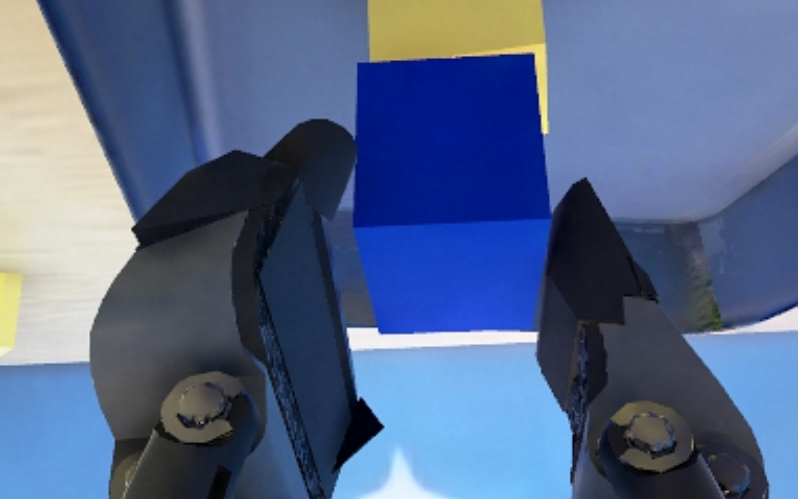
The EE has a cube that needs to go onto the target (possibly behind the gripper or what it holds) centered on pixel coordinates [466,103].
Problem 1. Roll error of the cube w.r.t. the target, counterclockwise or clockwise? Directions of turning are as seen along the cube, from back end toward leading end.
clockwise
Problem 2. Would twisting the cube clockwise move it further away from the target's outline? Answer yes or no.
Yes
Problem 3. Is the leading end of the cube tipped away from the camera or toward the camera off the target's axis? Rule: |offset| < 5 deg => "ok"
away
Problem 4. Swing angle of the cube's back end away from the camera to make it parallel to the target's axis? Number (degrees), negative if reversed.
+10
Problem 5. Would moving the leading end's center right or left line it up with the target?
right
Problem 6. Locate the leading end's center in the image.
(447, 132)
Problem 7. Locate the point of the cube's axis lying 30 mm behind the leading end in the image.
(453, 284)
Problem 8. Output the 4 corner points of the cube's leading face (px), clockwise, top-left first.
(357, 62), (534, 52), (520, 188), (380, 195)
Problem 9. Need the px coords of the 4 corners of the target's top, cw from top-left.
(369, 67), (547, 43), (548, 135), (403, 151)
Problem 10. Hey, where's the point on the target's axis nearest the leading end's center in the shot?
(467, 126)
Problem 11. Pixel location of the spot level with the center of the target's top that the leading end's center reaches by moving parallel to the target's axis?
(446, 111)
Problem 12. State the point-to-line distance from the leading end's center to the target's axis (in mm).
4 mm
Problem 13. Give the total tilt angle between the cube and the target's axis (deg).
10 deg
